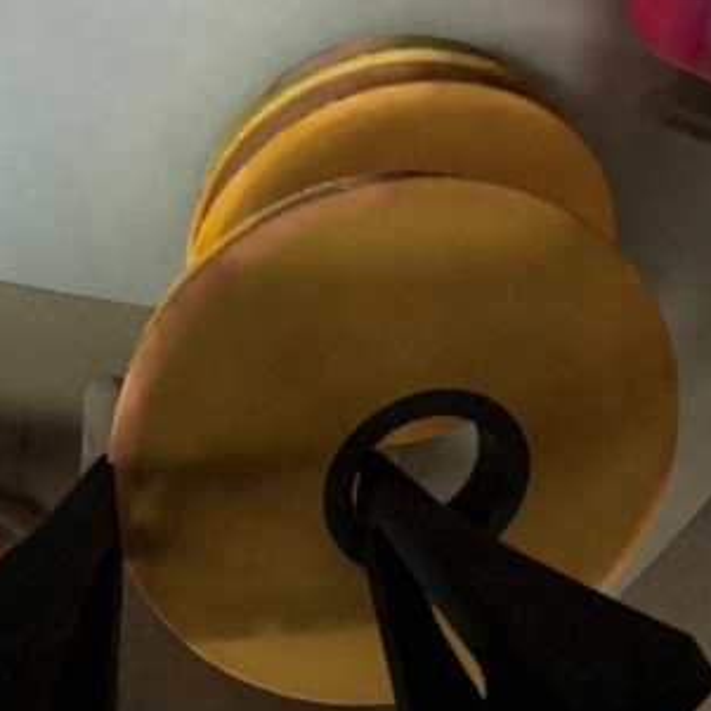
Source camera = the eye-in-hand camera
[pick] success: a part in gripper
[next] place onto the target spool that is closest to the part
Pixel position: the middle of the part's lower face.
[408, 456]

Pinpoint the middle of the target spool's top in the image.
[417, 297]

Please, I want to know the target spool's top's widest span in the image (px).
441

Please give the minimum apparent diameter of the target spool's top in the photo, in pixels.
347

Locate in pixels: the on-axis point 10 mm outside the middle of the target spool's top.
[427, 320]

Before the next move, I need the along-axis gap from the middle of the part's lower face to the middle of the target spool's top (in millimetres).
49.2

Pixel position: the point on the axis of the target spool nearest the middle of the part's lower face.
[478, 431]

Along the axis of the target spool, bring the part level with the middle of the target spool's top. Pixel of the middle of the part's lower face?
[361, 316]

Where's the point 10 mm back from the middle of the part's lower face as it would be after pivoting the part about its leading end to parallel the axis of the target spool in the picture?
[421, 492]

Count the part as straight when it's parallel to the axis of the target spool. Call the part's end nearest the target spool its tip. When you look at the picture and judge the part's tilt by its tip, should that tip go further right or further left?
The tip should go further right.

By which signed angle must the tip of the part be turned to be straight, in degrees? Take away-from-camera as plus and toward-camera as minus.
-21°

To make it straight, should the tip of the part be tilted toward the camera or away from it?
The tip should be tilted 21° toward the camera.

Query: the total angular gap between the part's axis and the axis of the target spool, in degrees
24
